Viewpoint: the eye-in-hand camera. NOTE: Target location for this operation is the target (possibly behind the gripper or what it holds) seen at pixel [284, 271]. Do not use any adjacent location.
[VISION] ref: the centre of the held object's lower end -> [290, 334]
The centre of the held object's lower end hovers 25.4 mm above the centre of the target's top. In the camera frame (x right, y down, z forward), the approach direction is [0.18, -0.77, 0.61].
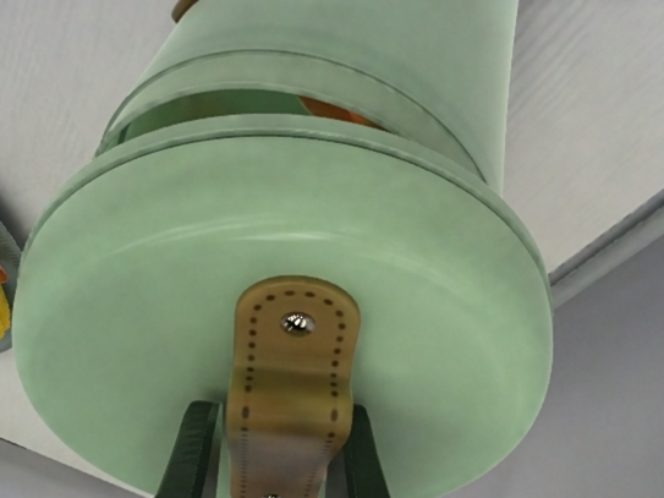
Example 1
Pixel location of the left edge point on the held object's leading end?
[24, 285]
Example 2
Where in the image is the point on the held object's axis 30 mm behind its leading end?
[281, 453]
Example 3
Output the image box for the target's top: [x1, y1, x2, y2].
[82, 83, 493, 394]
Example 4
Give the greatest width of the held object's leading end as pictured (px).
528 px
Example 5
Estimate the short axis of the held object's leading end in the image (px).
344 px
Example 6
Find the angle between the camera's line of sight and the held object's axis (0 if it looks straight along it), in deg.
51 deg
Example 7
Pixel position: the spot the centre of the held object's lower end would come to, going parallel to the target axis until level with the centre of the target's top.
[314, 254]
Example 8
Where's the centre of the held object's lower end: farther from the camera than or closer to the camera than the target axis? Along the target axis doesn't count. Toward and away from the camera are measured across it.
closer
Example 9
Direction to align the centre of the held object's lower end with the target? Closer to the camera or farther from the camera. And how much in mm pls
farther, 9.0 mm
